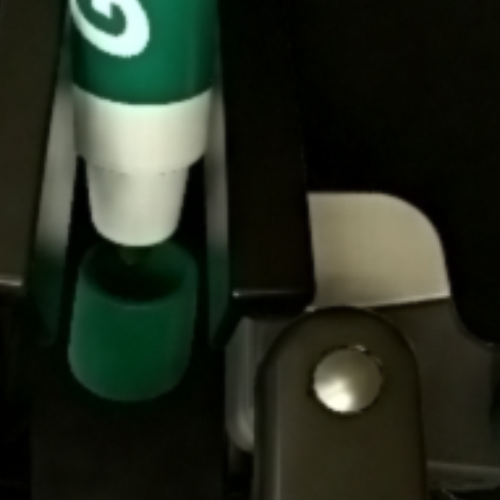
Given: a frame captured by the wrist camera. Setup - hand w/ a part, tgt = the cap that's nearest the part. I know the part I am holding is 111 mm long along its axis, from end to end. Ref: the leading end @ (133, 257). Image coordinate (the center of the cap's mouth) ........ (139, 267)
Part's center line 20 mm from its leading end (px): (138, 141)
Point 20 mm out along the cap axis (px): (142, 156)

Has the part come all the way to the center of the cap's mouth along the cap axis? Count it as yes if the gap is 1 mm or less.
No
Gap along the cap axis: 3 mm
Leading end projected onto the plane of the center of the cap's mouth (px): (133, 270)
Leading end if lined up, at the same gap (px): (139, 254)
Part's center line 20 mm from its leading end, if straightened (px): (136, 141)
